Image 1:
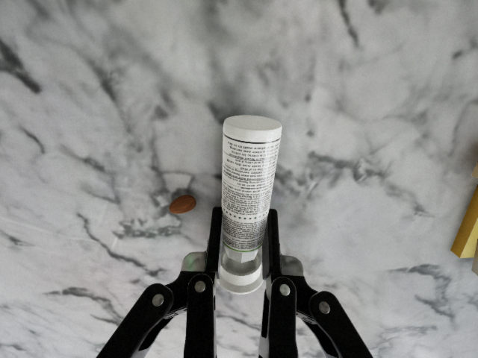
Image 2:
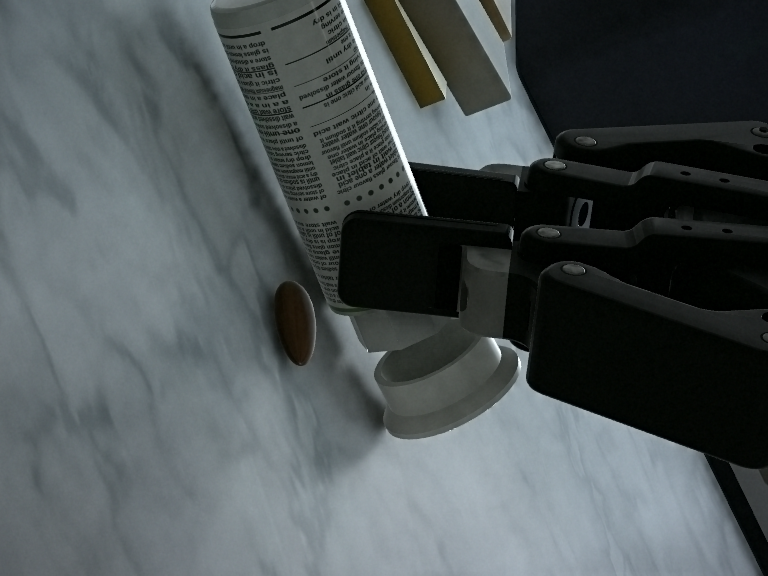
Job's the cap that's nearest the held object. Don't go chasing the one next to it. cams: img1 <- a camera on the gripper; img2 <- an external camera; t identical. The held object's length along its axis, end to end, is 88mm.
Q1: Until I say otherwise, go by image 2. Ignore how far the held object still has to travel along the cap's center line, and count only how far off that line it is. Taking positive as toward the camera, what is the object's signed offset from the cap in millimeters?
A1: -1 mm

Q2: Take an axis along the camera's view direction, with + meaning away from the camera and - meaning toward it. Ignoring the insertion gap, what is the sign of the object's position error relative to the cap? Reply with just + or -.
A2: +

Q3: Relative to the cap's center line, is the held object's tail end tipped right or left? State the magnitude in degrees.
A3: right, 6.2°

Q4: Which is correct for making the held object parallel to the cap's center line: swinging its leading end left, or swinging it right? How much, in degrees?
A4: right, 6.2°
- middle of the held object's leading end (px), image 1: (241, 248)
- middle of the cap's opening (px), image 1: (240, 259)
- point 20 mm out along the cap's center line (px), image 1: (241, 236)
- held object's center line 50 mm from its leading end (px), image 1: (247, 187)
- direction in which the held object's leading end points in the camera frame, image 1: [-0.06, 0.87, 0.49]
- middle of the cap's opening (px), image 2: (429, 350)
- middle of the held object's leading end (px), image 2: (407, 327)
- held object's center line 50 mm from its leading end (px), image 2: (331, 135)
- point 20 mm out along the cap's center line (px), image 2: (391, 279)
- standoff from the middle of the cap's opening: 7 mm
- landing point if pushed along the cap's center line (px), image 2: (420, 352)
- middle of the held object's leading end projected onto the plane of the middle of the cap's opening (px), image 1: (241, 256)
